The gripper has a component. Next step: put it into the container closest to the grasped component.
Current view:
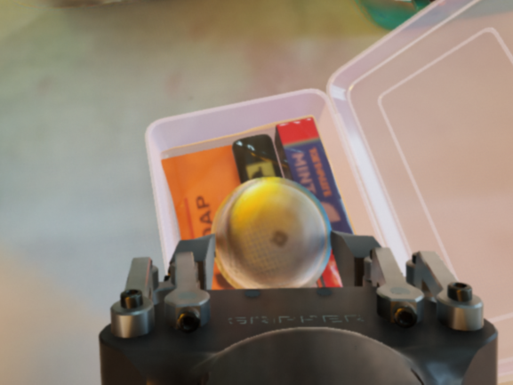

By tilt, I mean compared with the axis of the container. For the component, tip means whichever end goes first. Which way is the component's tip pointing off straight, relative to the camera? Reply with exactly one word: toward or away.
away
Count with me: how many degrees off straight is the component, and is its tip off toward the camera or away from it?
17 degrees, away from the camera.
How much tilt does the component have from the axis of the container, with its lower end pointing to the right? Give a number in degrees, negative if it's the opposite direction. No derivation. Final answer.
-3
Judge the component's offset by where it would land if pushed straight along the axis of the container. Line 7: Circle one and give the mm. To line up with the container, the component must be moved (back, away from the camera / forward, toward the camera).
Back, away from the camera, 4.4 mm
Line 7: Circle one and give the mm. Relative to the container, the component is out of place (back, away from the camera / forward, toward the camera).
Forward, toward the camera, 4.4 mm
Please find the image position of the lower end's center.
(271, 237)
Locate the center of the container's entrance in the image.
(270, 235)
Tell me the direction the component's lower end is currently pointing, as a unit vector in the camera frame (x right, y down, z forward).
[0.02, 0.20, 0.98]
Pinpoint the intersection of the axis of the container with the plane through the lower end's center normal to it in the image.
(271, 228)
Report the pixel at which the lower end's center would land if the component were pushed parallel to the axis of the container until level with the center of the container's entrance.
(270, 243)
